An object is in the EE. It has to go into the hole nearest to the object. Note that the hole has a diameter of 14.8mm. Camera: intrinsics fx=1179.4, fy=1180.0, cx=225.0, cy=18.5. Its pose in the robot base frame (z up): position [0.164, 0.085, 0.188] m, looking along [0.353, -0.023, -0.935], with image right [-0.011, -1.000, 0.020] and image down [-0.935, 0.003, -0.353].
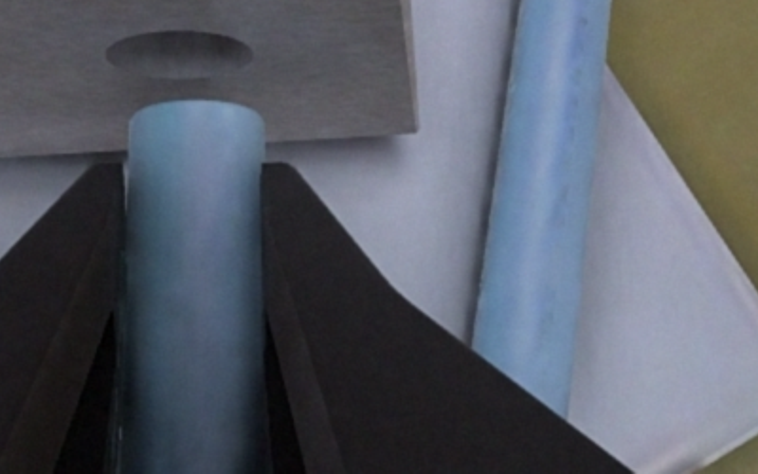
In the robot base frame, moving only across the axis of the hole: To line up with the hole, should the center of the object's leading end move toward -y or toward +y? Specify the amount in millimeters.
1.7 mm +y

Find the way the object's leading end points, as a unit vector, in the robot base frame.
[1.00, -0.01, -0.01]

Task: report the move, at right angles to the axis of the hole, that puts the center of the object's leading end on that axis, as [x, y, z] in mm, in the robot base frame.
[0.0, 1.7, 4.2]

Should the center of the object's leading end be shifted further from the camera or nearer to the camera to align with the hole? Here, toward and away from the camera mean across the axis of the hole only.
nearer
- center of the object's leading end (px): (197, 118)
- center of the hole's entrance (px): (179, 56)
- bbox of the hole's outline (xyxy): [105, 30, 253, 78]
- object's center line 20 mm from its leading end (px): (195, 319)
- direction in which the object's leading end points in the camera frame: [0.00, -0.93, 0.36]
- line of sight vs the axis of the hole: 71°
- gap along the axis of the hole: 5.3 mm
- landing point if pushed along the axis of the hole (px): (196, 69)
